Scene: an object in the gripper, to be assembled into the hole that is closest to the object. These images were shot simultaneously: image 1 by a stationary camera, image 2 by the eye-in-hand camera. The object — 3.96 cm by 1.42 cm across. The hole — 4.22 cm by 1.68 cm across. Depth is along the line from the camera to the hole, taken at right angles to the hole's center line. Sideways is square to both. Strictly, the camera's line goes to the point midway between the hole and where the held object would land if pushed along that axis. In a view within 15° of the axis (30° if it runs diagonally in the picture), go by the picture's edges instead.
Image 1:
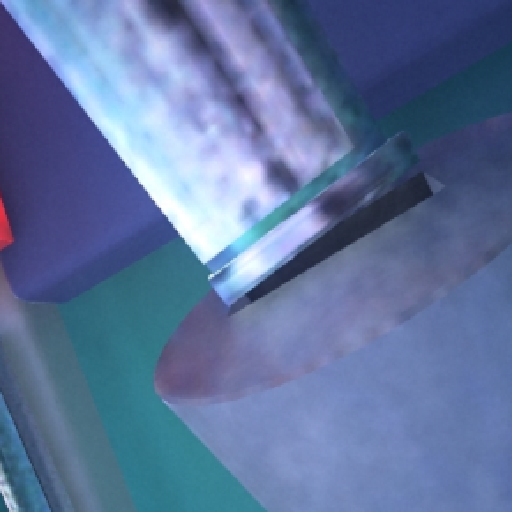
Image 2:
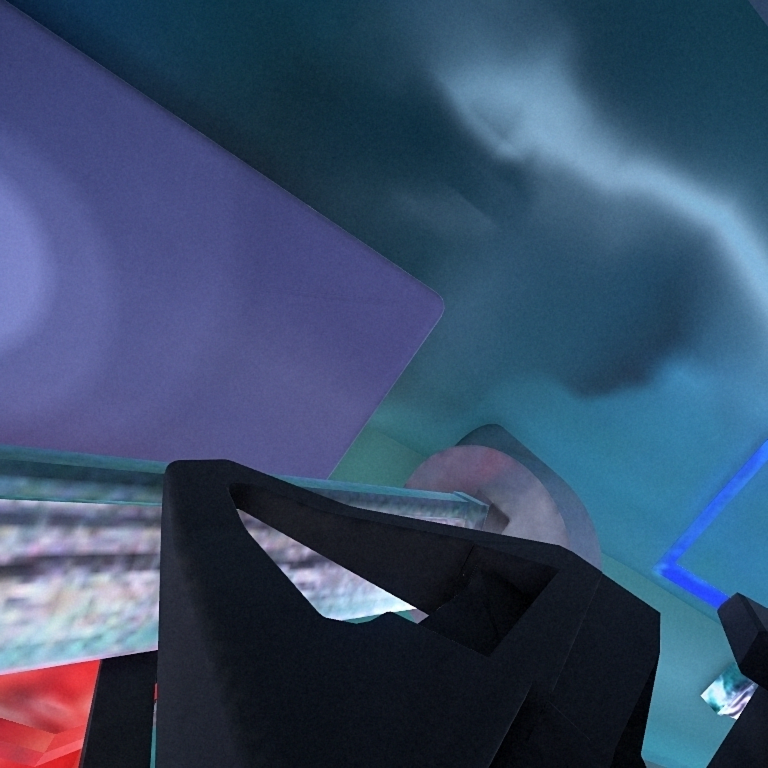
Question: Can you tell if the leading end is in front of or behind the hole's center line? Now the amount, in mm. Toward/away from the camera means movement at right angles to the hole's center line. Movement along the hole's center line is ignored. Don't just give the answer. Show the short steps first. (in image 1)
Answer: Image 1: leading end at [314, 235], hole at [322, 245]
Image 2: leading end at [462, 548], hole at [464, 546]
Let g be the gap along the axis, d the offset away from image 1's camera, and s the offset to the right in image 1
s ≈ -0.4 mm
In image 1 it looks 2.4 mm out along the axis: 0.97 g + 0.25 d = 2.4
In image 2 it looks 0.7 mm across the axis (down is positive): -0.65 d - 0.76 s = 0.7
Solving: g = 2.6 mm, d = -0.6 mm
Answer: 0.6 mm in front
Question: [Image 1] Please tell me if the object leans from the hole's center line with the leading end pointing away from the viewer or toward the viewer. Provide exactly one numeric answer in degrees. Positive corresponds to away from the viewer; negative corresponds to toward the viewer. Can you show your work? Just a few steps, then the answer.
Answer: If it were straight, the object would be seen about 77° from end-on
It's seen about 83° from end-on
Its back end leans 83 - 77 = 6° away from the viewer, so its leading end points toward the viewer
Answer: -6
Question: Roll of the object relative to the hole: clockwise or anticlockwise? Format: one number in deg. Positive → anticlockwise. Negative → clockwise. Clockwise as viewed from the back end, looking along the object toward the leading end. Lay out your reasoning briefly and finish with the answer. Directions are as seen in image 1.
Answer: Across its leading end, its midline runs from [227, 301] to [404, 166]
Matched to the hole, that would run from [231, 293] to [415, 164]
So it's rolled about 18° anticlockwise
Answer: 18
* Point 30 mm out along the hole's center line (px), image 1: [226, 87]
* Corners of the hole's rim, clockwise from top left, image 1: [239, 285], [422, 171], [447, 186], [224, 319]
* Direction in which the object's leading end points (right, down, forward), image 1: [0.59, 0.76, 0.27]
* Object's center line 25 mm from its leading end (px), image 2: [416, 549]
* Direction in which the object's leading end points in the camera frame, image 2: [0.76, 0.25, 0.61]
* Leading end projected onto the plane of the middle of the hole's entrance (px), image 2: [465, 548]
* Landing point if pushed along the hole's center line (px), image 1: [321, 247]
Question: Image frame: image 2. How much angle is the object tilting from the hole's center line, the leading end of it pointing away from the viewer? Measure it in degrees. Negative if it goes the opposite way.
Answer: -6
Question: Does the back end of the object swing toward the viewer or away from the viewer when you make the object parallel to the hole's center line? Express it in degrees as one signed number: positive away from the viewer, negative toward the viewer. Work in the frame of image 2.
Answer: -6
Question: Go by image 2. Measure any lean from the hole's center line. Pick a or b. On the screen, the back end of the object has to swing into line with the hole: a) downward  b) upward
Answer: a
